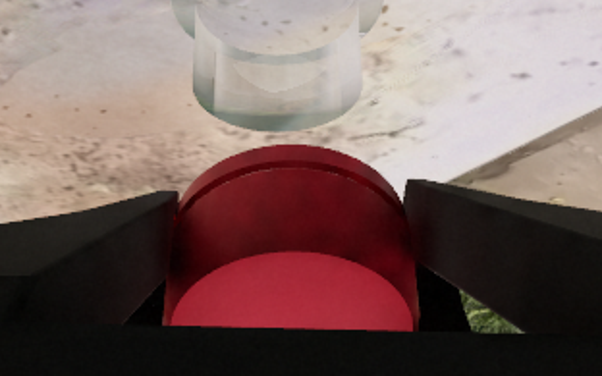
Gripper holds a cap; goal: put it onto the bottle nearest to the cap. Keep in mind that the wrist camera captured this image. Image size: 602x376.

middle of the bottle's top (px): x=277, y=88
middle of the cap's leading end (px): x=290, y=234
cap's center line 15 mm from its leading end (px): x=291, y=319
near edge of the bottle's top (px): x=276, y=36
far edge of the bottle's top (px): x=278, y=132
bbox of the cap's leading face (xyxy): [171, 143, 407, 313]
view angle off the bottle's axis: 56 degrees
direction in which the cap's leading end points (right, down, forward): [-0.03, -0.64, 0.76]
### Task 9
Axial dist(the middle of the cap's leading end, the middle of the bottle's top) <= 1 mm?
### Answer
no
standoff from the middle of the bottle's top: 23.8 mm
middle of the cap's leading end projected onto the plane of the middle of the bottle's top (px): x=289, y=88
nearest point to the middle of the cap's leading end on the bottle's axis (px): x=278, y=235
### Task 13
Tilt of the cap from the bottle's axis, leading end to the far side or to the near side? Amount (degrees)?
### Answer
far side, 20 degrees
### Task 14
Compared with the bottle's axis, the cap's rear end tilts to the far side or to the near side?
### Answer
near side
